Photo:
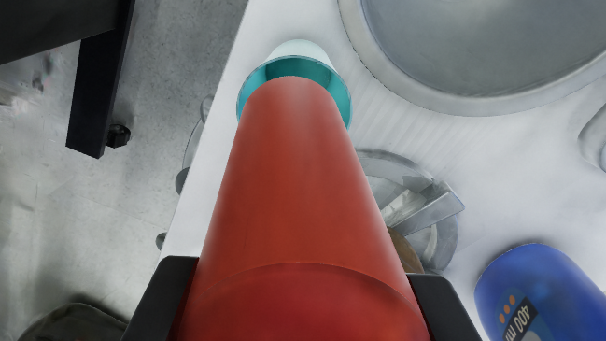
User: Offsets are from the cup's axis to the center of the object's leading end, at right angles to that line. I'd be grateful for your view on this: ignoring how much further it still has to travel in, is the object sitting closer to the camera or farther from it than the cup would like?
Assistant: closer

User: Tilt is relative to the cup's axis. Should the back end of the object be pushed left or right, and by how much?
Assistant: Left, 4°

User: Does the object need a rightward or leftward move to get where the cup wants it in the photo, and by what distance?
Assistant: Rightward, 0.9 mm
